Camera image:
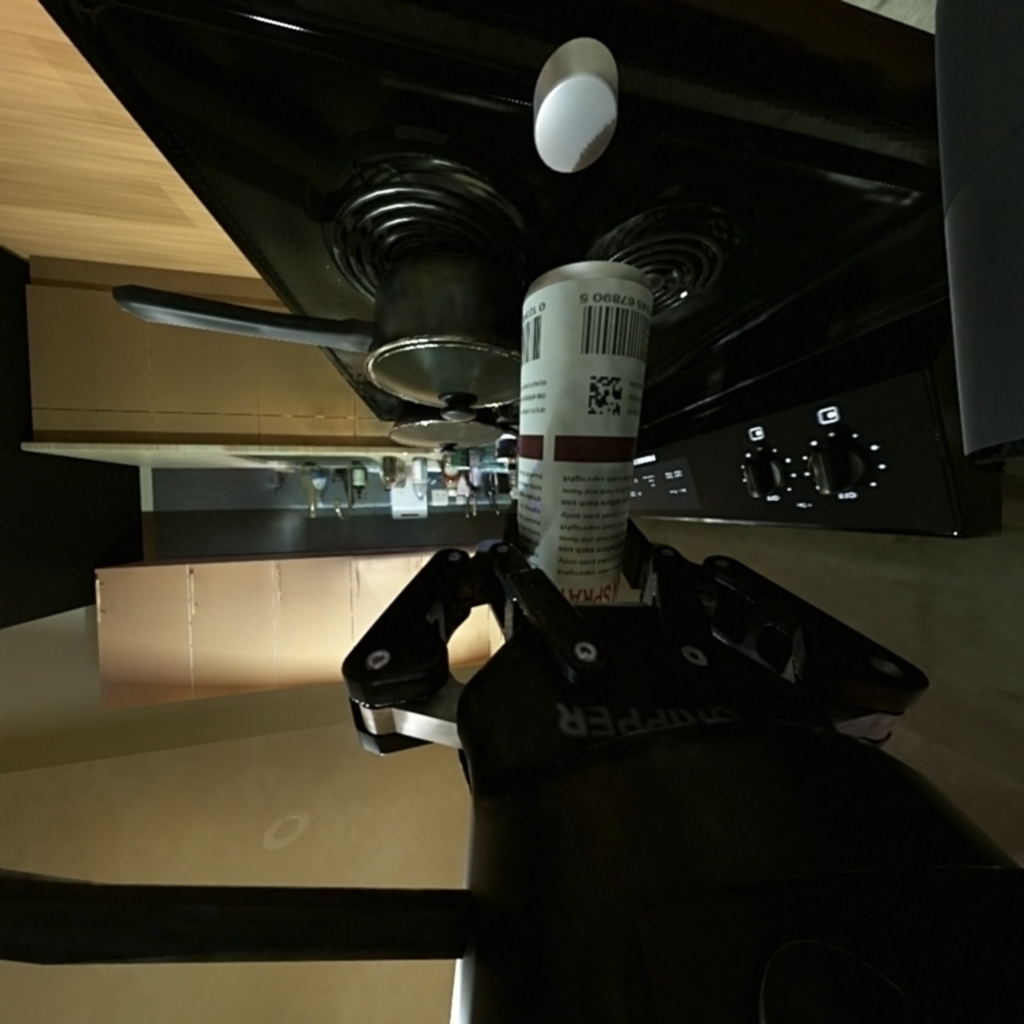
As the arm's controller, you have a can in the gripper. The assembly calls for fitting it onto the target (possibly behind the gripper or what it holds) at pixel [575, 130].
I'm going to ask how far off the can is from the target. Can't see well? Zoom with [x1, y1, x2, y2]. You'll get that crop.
[330, 0, 960, 630]
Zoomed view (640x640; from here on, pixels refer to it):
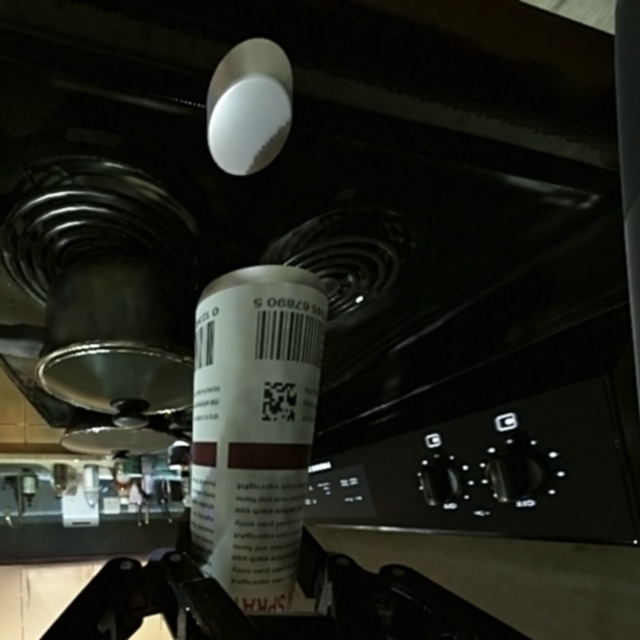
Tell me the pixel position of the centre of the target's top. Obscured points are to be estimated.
(248, 132)
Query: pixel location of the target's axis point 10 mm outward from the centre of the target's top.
(249, 164)
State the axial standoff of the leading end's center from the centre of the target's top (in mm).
30.4 mm
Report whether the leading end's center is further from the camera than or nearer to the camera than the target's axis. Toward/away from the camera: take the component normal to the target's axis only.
further
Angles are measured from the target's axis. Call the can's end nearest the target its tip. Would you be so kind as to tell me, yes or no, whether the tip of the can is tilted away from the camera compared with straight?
No
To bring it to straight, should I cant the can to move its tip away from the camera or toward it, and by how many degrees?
Tip away from the camera, 12°
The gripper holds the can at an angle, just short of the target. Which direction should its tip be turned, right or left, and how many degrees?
Left, 6 degrees
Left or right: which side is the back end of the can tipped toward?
Left
